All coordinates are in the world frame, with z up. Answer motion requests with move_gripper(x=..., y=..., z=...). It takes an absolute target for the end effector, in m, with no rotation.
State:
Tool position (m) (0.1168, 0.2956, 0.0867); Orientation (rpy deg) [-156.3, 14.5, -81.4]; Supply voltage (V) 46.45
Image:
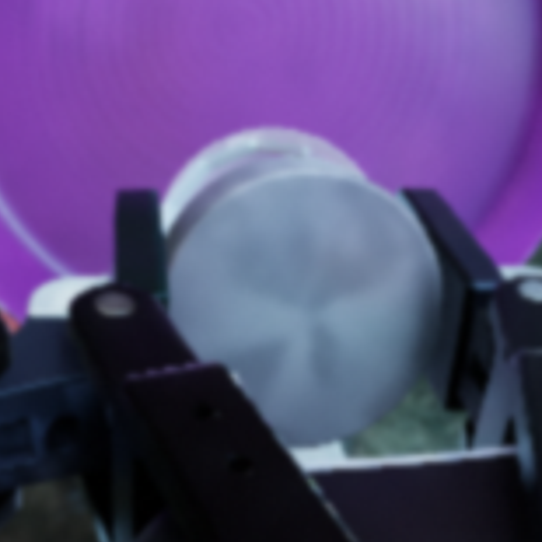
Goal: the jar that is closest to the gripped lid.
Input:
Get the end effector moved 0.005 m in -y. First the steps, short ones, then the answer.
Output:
Now at (0.1168, 0.2956, 0.0867)
Move by (0.0000, -0.0050, 0.0000)
x: 0.1168 + 0.0000 = 0.1168
y: 0.2956 - 0.0050 = 0.2906
z: 0.0867 + 0.0000 = 0.0867
So: move_gripper(x=0.1168, y=0.2906, z=0.0867)
